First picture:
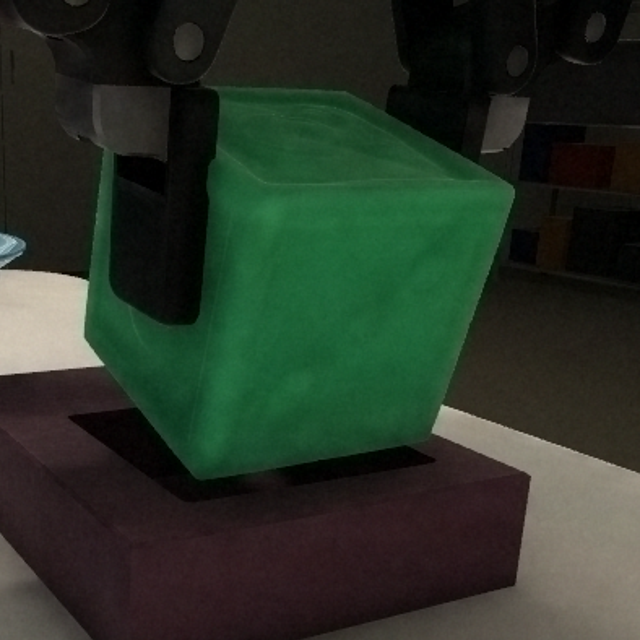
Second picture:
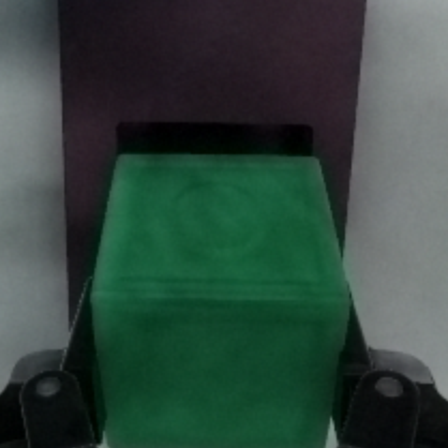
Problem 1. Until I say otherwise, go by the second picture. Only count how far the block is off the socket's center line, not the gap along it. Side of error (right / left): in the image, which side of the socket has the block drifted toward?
Right
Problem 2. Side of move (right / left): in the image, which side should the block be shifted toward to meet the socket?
Left
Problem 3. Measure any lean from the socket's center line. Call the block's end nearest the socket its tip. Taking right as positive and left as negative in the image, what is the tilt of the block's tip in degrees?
2°
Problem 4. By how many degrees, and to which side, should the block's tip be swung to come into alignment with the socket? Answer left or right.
2 degrees, left
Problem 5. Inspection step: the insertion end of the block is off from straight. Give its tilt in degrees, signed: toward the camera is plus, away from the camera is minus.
17°
